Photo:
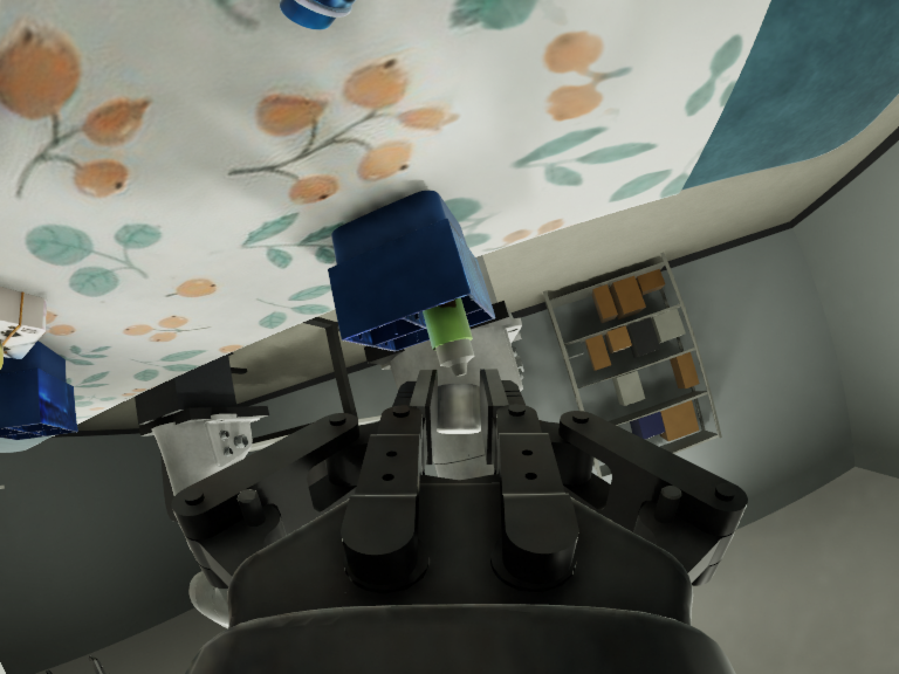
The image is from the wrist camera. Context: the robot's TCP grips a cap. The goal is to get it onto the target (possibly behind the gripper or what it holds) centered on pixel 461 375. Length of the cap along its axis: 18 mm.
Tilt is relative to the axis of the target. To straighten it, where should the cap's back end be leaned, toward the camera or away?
It should be leaned away from the camera.
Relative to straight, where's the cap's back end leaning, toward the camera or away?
It's leaning toward the camera.
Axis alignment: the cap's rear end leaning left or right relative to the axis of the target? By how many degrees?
15 degrees left
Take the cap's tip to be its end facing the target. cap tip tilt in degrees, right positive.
15
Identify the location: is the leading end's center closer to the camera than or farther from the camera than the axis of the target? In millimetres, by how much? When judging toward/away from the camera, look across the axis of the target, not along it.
Hard to tell from this view: somewhere between 16 mm closer and 8 mm farther. A closer look or another angle would help.
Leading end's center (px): (458, 387)
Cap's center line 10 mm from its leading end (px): (458, 411)
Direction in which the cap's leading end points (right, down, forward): [0.00, -0.95, 0.32]
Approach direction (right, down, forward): [-0.27, -0.95, 0.19]
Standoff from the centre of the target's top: 5 mm
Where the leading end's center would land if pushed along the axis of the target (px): (455, 375)
